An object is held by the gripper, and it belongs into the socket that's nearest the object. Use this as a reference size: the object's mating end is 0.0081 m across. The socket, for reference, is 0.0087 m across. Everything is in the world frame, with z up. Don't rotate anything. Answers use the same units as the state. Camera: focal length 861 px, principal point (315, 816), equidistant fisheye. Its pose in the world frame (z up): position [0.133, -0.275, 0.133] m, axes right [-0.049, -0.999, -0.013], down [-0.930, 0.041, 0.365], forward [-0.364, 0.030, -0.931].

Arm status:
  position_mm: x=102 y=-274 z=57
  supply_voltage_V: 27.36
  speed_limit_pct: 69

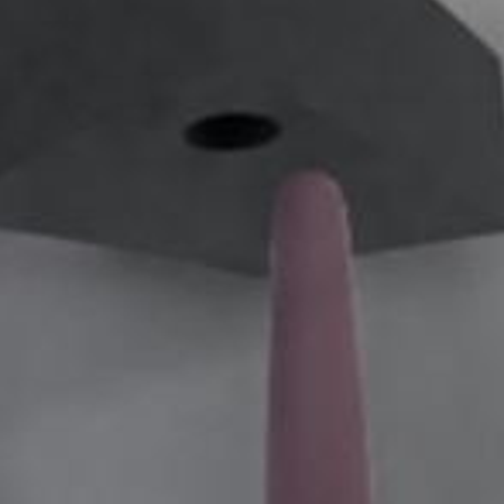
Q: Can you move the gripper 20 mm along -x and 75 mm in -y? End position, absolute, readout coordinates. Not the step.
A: x=82 y=-349 z=57
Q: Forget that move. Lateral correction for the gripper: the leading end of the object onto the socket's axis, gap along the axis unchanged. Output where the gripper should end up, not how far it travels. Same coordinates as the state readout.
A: x=102 y=-268 z=53
